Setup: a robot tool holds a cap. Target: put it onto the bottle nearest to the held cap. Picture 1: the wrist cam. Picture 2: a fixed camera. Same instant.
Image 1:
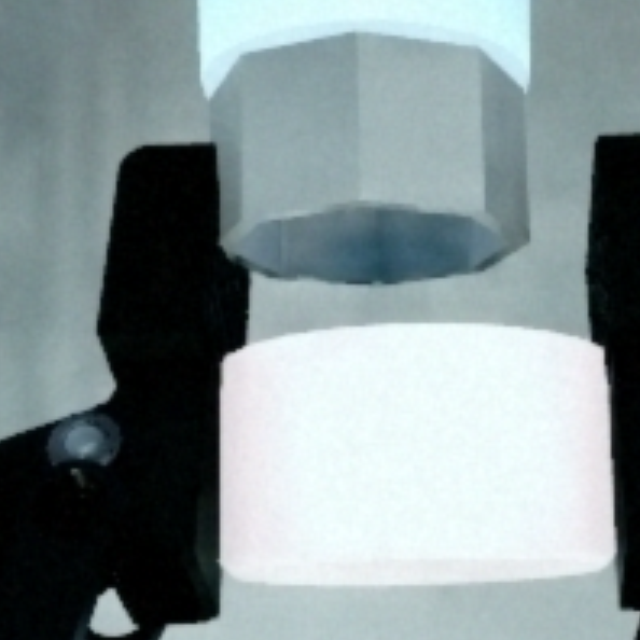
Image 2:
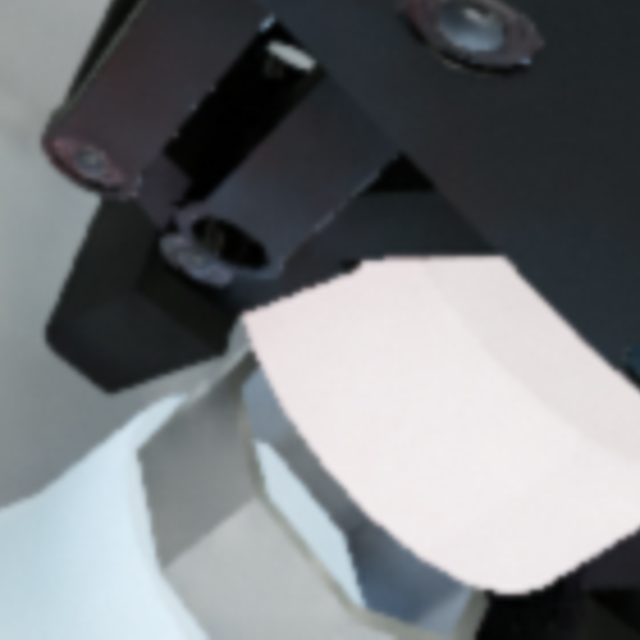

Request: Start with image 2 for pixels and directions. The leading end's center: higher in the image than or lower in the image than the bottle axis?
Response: higher
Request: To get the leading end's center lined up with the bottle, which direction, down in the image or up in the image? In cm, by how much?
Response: 0.38 cm down
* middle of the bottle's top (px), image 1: [371, 247]
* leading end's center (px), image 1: [415, 366]
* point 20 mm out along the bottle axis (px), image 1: [376, 504]
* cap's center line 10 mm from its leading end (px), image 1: [418, 494]
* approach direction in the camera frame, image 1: [-0.03, -0.98, 0.21]
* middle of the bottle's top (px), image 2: [357, 480]
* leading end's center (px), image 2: [397, 375]
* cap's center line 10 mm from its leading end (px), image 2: [484, 308]
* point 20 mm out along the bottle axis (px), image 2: [531, 350]
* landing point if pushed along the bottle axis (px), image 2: [324, 432]
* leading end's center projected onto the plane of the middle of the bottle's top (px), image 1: [412, 253]
